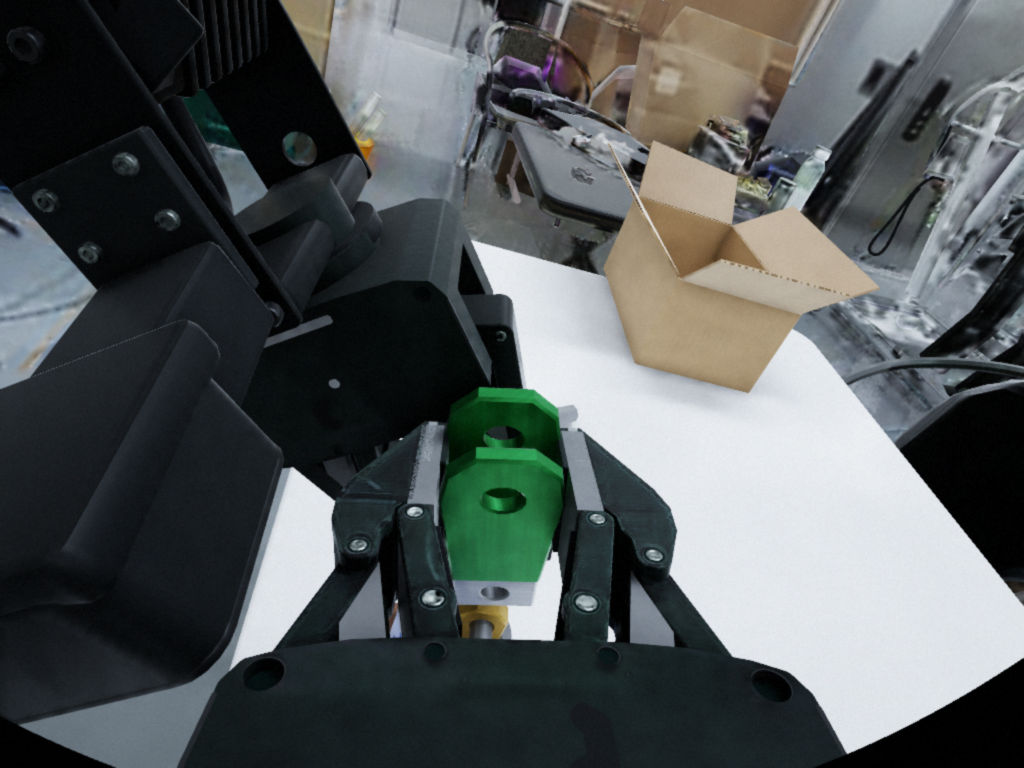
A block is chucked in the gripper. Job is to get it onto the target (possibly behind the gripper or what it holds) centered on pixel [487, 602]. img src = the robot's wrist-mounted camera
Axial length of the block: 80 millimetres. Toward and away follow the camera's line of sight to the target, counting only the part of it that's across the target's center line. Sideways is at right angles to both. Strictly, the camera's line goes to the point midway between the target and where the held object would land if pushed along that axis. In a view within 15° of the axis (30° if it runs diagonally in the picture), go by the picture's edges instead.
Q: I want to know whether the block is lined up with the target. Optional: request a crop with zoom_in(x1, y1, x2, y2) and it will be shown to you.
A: zoom_in(420, 510, 570, 660)
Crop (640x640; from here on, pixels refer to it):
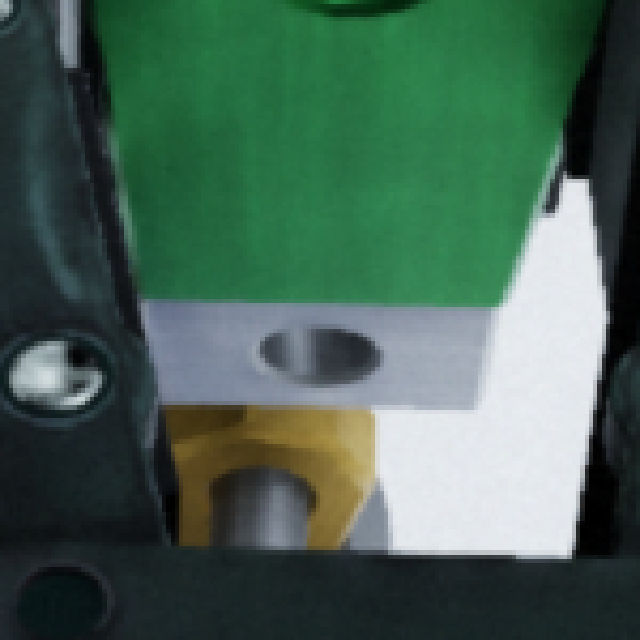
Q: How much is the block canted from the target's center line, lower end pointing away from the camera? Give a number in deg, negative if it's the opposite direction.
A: 15
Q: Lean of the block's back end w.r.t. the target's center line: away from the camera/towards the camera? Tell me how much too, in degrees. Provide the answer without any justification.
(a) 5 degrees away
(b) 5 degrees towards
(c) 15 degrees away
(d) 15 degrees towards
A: d
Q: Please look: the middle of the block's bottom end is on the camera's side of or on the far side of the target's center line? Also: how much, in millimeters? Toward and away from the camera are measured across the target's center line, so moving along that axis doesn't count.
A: Camera's side, 3 mm
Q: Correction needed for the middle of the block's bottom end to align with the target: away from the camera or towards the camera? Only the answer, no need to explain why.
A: Away
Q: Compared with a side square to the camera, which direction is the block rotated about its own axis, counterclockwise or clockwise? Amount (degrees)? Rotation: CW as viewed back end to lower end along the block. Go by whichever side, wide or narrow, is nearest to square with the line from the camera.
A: Counterclockwise, 4 degrees
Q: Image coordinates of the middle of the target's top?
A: [289, 395]
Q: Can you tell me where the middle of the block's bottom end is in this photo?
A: [313, 290]
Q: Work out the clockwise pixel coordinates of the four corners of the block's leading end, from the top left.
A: [152, 173], [476, 181], [483, 415], [138, 407]
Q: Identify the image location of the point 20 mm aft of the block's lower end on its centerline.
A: [323, 160]
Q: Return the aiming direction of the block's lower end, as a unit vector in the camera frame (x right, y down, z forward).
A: [-0.06, 0.69, 0.72]
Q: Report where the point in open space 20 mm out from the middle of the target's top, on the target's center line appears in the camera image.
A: [363, 245]
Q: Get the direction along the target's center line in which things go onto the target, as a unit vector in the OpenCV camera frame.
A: [-0.31, 0.77, 0.56]
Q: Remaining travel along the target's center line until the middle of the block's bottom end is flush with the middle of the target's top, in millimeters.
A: 16 mm
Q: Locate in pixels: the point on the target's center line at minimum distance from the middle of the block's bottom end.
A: [346, 278]
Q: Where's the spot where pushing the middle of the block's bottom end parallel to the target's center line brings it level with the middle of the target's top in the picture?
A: [256, 407]
